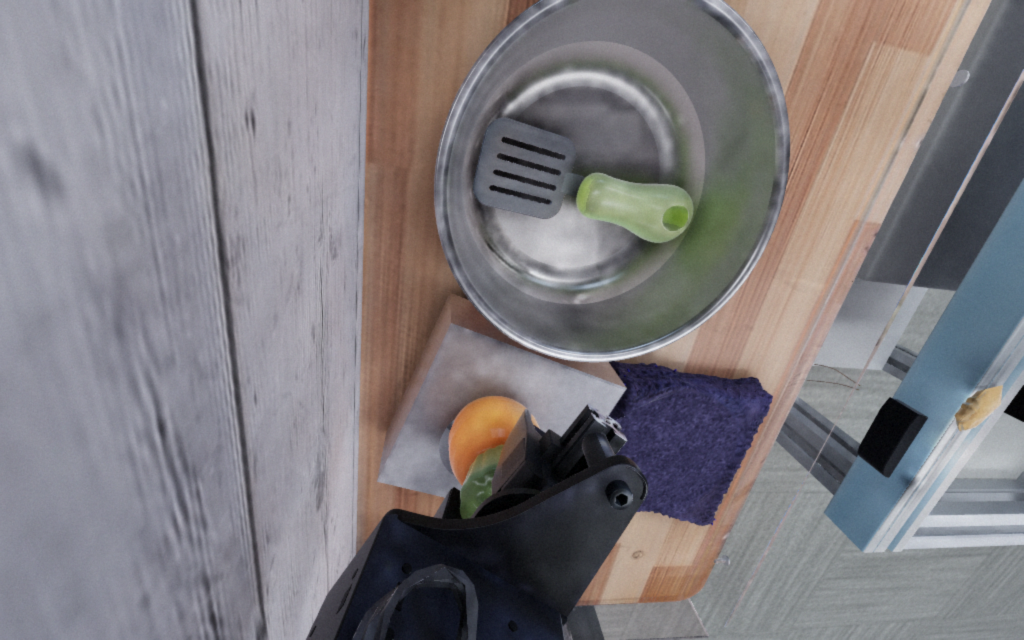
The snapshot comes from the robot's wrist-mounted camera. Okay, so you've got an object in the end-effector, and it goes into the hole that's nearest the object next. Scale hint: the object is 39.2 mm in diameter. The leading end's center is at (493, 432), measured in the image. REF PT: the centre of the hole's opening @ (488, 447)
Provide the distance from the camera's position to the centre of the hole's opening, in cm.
19.8 cm

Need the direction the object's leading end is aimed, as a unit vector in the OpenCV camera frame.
[-0.14, -0.29, 0.95]

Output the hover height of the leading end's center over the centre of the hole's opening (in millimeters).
1.9 mm

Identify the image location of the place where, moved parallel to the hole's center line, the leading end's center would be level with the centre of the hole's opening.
(492, 429)

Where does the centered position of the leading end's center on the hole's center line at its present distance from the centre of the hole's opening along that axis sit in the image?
(488, 449)

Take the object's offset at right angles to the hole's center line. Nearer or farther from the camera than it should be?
nearer

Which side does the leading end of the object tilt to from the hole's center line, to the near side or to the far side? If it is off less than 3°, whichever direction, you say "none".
Far side

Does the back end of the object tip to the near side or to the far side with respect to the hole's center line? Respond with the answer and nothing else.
Near side

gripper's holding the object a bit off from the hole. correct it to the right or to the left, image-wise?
to the left

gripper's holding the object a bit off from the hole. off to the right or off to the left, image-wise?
to the right
